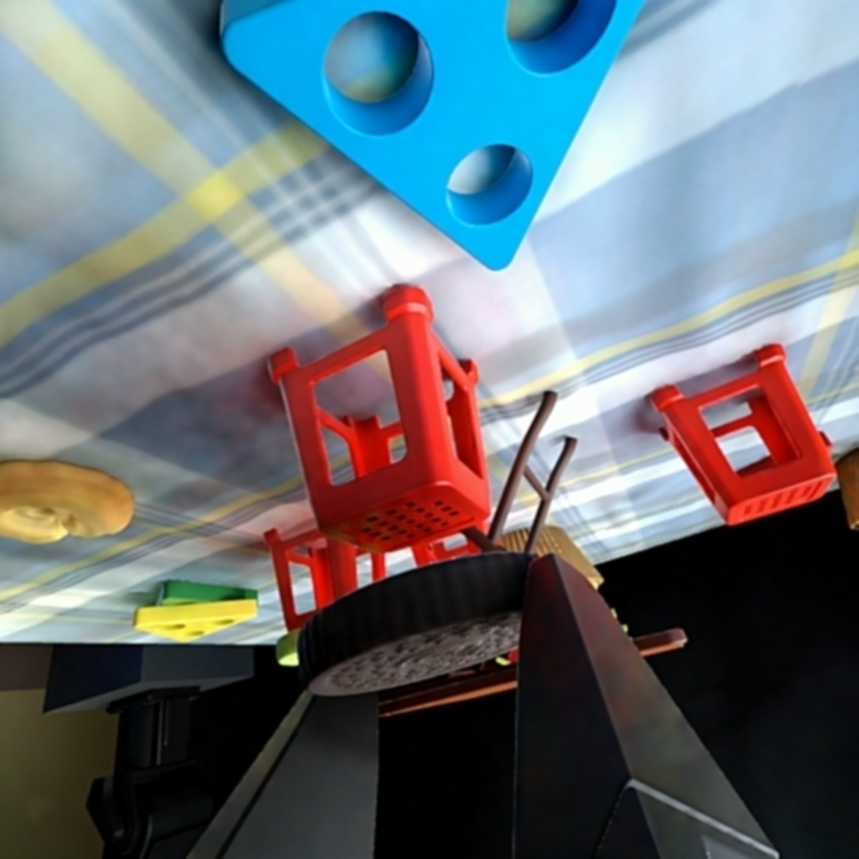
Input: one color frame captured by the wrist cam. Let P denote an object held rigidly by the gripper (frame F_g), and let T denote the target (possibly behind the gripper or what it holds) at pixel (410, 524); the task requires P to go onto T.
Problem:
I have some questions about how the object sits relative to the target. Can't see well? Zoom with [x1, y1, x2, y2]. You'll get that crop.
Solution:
[130, 390, 570, 830]
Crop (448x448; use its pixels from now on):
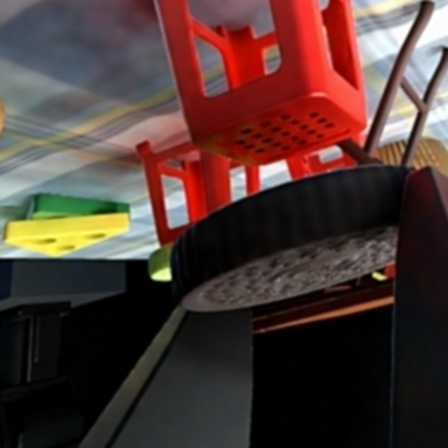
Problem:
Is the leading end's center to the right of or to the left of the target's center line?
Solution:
Right
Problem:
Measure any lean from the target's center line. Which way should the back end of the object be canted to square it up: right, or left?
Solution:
It should be canted left.
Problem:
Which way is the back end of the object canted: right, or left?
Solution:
It's canted right.
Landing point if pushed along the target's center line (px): (287, 125)
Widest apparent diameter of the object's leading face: 272 px
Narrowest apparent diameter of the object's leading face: 71 px
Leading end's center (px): (305, 218)
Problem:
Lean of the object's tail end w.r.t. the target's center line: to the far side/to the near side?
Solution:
Near side
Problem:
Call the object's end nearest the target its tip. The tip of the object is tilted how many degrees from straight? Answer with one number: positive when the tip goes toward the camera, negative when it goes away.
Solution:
-4°
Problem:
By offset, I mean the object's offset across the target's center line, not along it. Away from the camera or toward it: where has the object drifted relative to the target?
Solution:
Toward it
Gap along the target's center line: 17.0 mm
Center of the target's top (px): (285, 136)
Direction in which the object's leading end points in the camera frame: [-0.25, -0.80, 0.54]
